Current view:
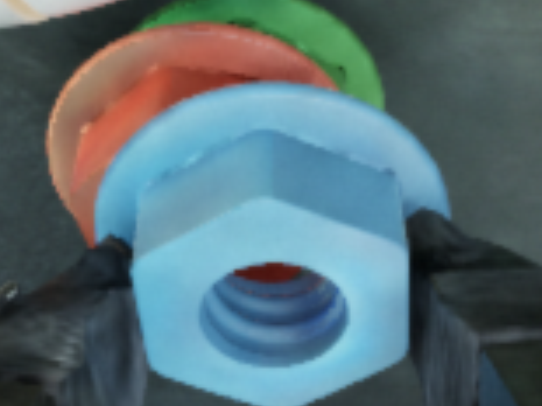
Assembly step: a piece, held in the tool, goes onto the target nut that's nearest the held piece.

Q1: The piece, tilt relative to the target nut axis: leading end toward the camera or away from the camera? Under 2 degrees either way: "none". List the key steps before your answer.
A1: Leading end at (272, 225)
10 mm back along its center line: (273, 293)
If it were straight, that would be at (274, 294)
The difference has a component of 1.1 px toward the camera
At about 7.84 px/mm, that's 1.1 / 7.84 = 0.1 mm
Its tail end leans asin(0.1 / 10) = 1° that way, so its leading end points away from the camera
Final answer: none
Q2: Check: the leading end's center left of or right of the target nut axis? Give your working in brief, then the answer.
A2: Leading end at (272, 225), target nut at (199, 228)
Gap along the axis ≈ 2.6 mm
Pushed straight on, it lands at (271, 208)
Its miss has a component of 71.5 px right
Scale that way ≈ 10.02 px/mm
Offset = 71.5 / 10.02 = 7.1 mm
Final answer: right
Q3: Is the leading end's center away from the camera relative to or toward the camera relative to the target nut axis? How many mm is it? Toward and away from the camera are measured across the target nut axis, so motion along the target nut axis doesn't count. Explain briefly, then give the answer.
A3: Leading end at (272, 225), target nut at (199, 228)
Gap along the axis ≈ 2.6 mm
Pushed straight on, it lands at (271, 208)
Its miss has a component of 21.6 px toward the camera
Scale that way ≈ 7.56 px/mm
Offset = 21.6 / 7.56 = 2.9 mm
Final answer: toward, 2.9 mm
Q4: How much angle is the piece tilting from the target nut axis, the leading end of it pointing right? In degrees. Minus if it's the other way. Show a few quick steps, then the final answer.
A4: Leading end at (272, 225)
10 mm back along its center line: (273, 293)
If it were straight, that would be at (274, 294)
The difference has a component of 0.7 px left
At about 11.13 px/mm, that's 0.7 / 11.13 = 0.1 mm
Its tail end leans asin(0.1 / 10) = 1° that way, so its leading end points right
Final answer: +1
